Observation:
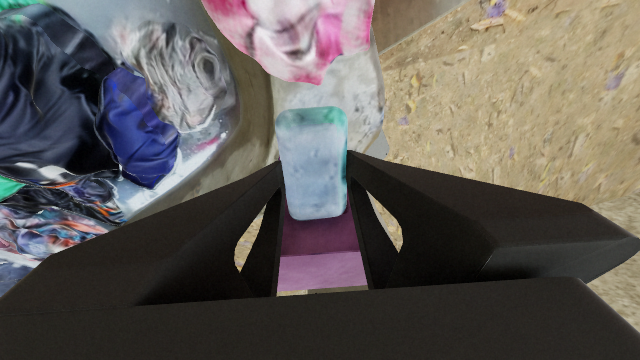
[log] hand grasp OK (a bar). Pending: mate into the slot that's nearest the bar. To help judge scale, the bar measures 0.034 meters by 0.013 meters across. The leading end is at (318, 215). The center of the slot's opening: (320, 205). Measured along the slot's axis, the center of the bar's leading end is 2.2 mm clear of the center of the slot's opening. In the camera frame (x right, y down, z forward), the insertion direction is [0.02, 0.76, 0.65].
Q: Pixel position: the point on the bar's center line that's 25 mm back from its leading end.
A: (315, 178)
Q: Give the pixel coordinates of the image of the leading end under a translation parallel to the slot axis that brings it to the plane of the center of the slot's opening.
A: (318, 217)
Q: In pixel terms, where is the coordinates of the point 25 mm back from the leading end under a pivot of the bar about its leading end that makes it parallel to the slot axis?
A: (316, 184)
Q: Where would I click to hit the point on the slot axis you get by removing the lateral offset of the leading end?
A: (320, 203)
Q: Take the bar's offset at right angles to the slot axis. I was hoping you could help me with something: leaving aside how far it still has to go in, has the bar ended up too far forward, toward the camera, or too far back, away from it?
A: forward
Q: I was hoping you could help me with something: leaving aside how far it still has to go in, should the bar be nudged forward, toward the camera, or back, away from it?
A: back
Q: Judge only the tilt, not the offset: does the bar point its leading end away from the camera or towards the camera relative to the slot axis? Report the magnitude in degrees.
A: 12° towards
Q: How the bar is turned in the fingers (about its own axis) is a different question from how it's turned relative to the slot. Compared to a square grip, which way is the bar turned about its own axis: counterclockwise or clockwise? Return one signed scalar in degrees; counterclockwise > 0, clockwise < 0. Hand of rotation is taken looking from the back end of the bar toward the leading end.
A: 5
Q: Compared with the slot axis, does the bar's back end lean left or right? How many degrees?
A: 1° left
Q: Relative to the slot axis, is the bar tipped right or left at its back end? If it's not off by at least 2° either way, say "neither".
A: neither
